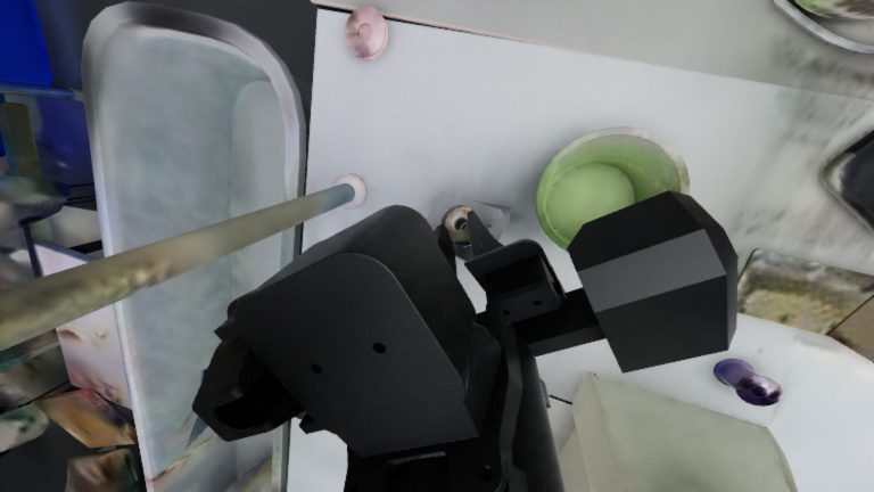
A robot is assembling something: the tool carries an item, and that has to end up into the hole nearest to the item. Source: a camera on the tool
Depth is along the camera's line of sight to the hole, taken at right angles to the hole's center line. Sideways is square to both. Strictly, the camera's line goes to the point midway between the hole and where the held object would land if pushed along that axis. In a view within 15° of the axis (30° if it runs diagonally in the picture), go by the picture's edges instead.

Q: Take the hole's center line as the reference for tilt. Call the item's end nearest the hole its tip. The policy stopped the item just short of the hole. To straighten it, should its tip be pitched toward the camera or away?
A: Its tip should be pitched toward the camera.

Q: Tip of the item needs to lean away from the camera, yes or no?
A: No

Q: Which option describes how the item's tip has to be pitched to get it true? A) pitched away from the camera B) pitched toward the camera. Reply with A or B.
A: B

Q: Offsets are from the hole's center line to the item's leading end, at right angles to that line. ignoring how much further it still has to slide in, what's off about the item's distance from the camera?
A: it's too close

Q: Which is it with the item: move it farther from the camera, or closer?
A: Move it farther from the camera, 15.0 mm.

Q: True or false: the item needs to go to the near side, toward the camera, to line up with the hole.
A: False
